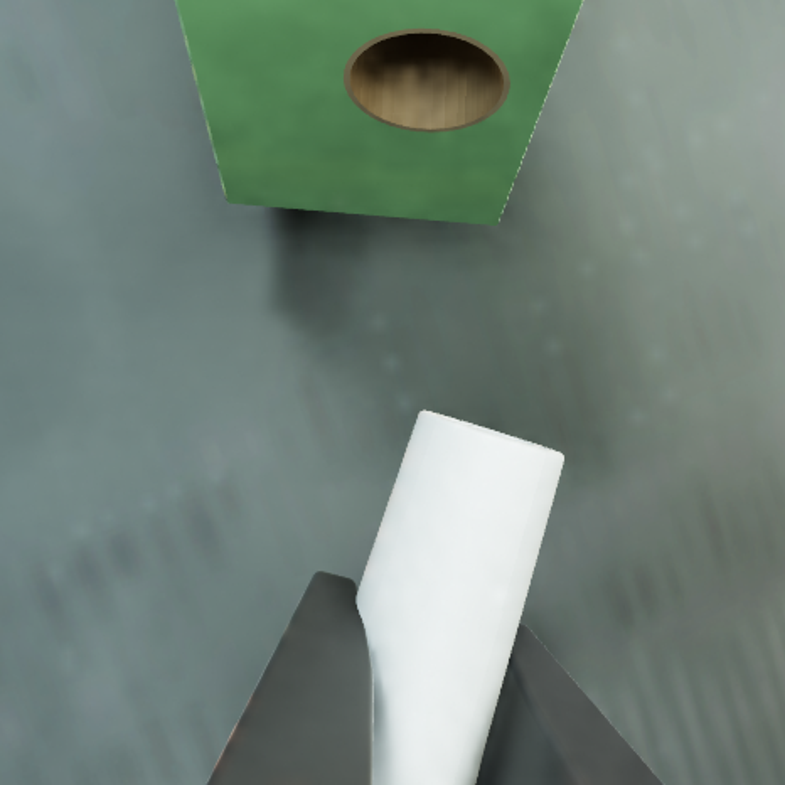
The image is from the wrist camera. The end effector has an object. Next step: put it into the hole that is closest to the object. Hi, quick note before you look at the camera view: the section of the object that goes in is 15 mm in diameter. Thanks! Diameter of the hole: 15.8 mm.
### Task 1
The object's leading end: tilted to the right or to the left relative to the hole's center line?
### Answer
right
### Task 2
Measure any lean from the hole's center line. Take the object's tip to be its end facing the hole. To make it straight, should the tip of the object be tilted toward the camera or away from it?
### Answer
The tip should be tilted 16° away from the camera.
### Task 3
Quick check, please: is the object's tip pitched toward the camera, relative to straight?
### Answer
Yes
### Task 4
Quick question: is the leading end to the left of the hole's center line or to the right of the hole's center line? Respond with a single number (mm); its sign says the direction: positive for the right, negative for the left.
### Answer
7
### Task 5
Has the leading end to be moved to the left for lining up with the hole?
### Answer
yes
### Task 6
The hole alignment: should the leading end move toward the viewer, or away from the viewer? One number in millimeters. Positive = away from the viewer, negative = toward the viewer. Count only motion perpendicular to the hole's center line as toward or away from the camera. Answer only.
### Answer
0
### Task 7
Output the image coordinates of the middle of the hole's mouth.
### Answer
(426, 85)
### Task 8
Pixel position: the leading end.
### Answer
(492, 431)
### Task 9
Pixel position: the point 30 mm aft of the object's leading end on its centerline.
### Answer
(394, 748)
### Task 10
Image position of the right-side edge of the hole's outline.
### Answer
(503, 86)
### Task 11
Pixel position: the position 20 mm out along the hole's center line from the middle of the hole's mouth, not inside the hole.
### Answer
(417, 263)
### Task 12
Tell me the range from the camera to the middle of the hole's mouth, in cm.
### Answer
9.4 cm
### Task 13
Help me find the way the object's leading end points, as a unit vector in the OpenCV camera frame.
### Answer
[0.30, -0.95, 0.01]
